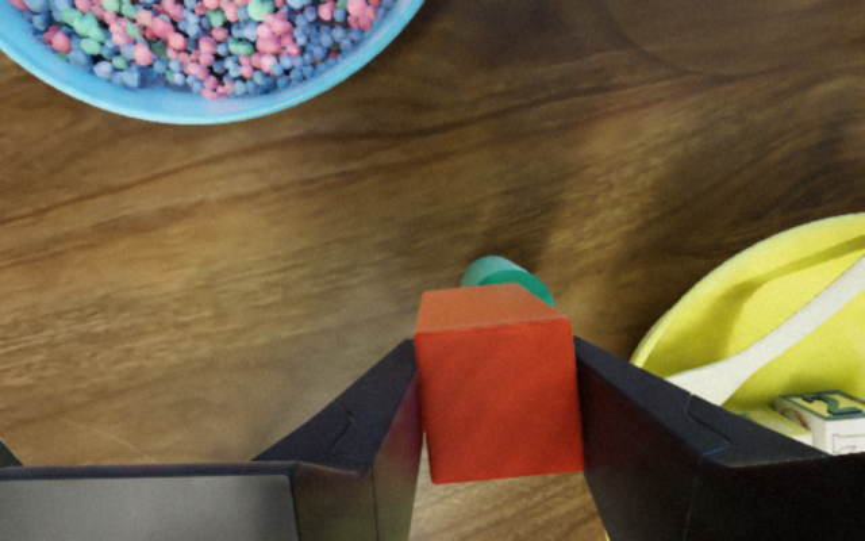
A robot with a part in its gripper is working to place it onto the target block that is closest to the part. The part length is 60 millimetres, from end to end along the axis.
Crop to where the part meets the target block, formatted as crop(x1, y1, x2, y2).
crop(300, 170, 580, 450)
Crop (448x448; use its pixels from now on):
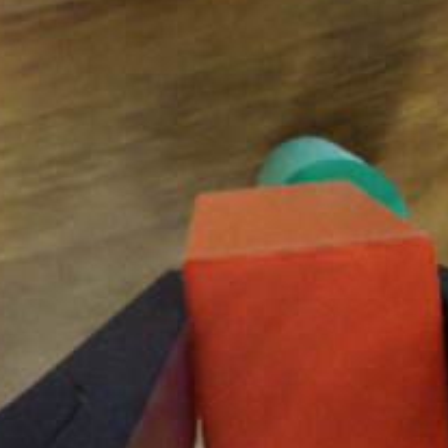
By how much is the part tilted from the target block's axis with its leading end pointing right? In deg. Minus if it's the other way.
0.2
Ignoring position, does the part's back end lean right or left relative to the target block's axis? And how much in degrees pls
Left, 0.2°
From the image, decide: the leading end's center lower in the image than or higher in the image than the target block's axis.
Lower
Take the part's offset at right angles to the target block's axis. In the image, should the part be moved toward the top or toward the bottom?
Top
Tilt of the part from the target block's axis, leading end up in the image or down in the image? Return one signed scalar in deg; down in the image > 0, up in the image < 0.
0.4
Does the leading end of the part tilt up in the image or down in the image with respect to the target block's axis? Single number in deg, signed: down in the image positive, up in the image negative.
0.4
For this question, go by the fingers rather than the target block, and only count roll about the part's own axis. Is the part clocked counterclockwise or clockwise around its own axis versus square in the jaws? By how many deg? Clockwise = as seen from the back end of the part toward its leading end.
Counterclockwise, 5.7°
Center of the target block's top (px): [337, 226]
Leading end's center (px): [281, 261]
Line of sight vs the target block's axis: 13.0°
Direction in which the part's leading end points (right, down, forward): [0.01, -0.08, 1.00]
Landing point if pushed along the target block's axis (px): [276, 248]
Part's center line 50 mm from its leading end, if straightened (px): [313, 345]
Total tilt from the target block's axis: 0.5°
